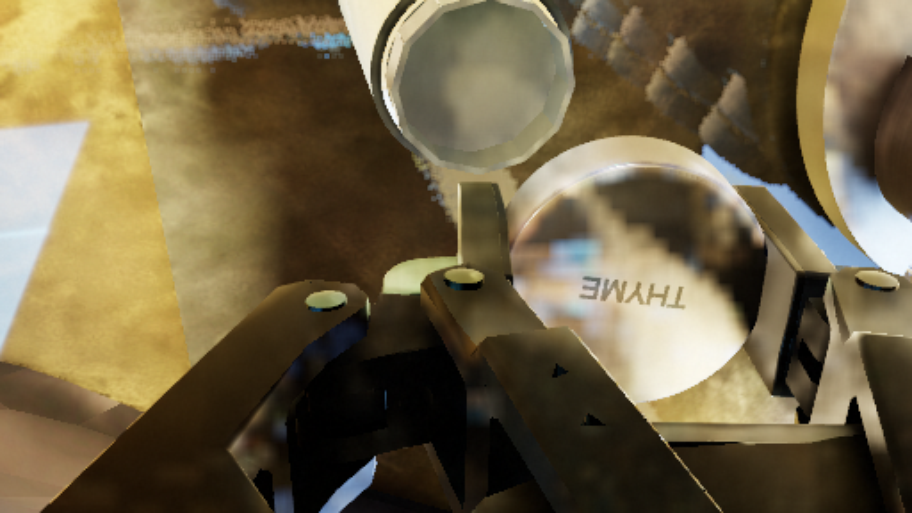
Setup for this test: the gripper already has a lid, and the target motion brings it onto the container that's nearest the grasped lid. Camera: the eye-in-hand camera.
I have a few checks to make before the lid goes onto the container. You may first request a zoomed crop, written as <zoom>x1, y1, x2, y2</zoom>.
<zoom>350, 0, 860, 510</zoom>
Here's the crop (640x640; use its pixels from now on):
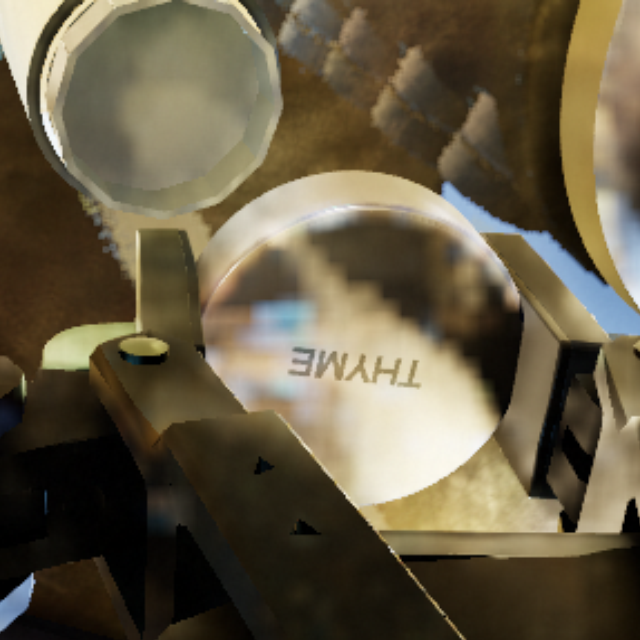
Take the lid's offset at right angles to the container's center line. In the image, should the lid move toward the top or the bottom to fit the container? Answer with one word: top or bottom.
top
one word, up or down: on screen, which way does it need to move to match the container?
up
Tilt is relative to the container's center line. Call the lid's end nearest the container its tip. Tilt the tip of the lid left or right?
Left
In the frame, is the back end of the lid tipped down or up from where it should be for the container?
up
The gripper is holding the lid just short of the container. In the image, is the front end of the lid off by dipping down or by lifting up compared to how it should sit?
down
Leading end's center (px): (337,323)
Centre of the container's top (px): (169,110)
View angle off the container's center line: 23°
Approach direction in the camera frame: [-0.20, -0.48, 0.85]
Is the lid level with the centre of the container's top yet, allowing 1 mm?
No
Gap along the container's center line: 43.7 mm
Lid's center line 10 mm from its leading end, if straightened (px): (364,361)
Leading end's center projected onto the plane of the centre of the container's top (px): (247,197)
